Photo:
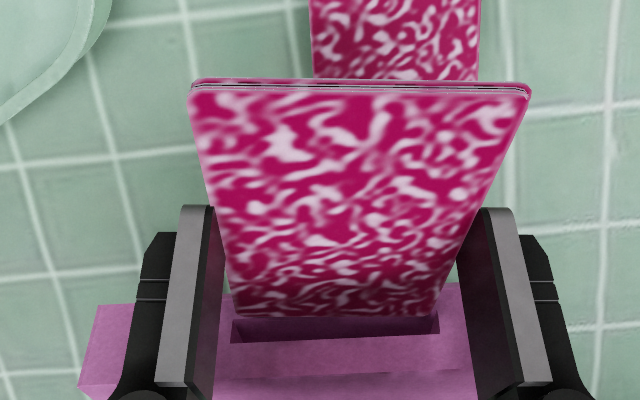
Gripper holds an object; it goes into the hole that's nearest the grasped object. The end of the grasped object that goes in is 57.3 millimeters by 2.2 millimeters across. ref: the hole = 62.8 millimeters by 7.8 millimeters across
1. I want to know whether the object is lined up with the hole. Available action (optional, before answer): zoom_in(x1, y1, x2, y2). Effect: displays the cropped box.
zoom_in(170, 40, 530, 400)
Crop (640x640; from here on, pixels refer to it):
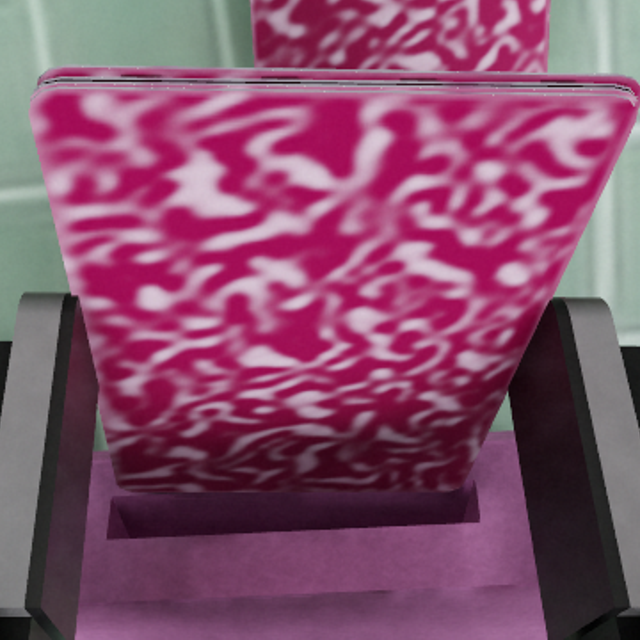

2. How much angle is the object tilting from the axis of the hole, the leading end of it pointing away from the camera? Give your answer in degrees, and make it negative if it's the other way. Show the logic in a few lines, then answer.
If it were straight, the object would be seen about 25° from end-on
It's seen about 24° from end-on
Its back end leans 25 - 24 = 1° closer to the camera, so its leading end points farther from the camera
=> 1

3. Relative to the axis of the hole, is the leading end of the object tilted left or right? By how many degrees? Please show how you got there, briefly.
Leading end at (290, 486)
50 mm back along its center line: (311, 317)
If it were straight, that would be at (275, 311)
The difference has a component of 35.6 px right
At about 8.05 px/mm, that's 35.6 / 8.05 = 4.4 mm
Its back end leans asin(4.4 / 50) = 5° that way, so its leading end points left
=> 5° left

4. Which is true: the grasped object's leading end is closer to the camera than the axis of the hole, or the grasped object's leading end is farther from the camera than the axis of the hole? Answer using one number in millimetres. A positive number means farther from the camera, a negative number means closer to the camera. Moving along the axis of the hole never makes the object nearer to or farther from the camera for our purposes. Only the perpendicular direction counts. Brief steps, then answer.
Leading end at (290, 486), hole at (292, 509)
Gap along the axis ≈ 4.1 mm
Pushed straight in, it lands at (291, 497)
Its miss has a component of 12.0 px farther from the camera
Scale that way ≈ 5.51 px/mm
Offset = 12.0 / 5.51 = 2.2 mm
=> 2.2
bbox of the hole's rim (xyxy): [106, 479, 482, 539]
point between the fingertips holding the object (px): (310, 347)
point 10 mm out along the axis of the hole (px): (289, 483)
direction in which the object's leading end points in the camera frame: [-0.03, 0.60, 0.80]
